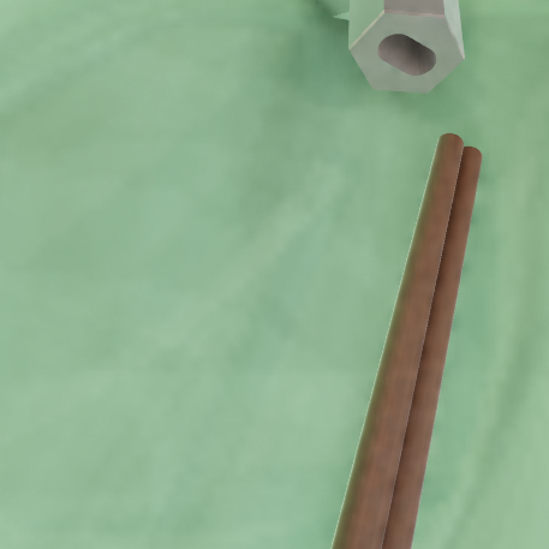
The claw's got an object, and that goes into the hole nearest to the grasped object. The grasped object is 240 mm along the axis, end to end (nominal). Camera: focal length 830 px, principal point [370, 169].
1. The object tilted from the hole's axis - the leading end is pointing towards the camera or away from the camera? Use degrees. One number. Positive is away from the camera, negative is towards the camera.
-1
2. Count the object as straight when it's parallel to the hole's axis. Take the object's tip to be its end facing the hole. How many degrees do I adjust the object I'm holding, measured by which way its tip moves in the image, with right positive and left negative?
-14°
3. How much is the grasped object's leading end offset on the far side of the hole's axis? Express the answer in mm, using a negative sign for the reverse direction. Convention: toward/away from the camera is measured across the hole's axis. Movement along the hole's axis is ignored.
5.6
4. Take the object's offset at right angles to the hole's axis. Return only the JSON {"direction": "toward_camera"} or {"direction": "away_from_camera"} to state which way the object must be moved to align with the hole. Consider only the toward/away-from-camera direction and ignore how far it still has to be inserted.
{"direction": "toward_camera"}
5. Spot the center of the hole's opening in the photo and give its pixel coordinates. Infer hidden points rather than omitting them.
[407, 55]
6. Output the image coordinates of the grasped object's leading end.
[460, 146]
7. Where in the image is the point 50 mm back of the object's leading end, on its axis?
[389, 468]
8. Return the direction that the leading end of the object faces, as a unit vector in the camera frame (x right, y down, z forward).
[0.23, -0.76, 0.60]
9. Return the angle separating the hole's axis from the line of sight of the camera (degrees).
41°
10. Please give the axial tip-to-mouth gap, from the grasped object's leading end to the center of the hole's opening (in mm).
15.5 mm
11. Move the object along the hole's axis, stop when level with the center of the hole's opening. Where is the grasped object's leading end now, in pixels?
[454, 77]
